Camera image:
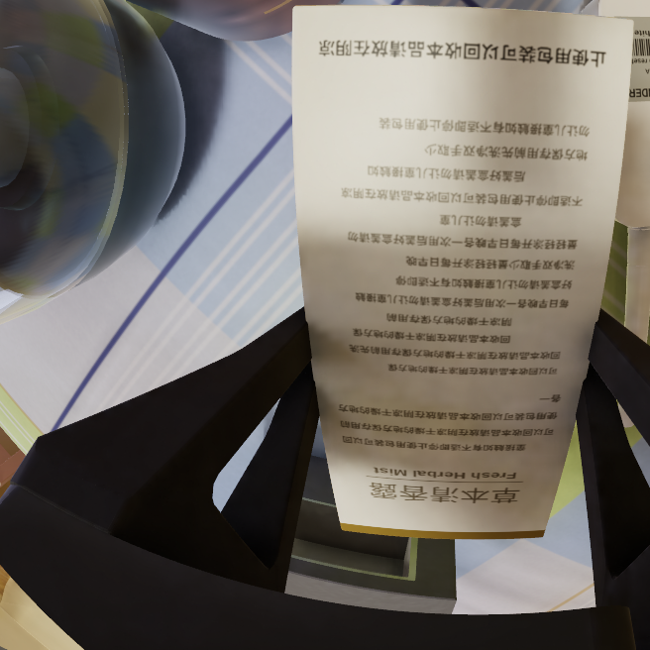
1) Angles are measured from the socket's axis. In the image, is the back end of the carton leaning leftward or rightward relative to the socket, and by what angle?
Leftward, 8°

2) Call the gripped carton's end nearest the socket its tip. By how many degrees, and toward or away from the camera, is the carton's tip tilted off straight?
11 degrees, away from the camera.

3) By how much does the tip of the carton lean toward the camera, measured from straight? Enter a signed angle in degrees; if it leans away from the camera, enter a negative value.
-11°

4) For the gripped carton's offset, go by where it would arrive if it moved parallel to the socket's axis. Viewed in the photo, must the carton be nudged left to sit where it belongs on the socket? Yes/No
Yes

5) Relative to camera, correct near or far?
Far
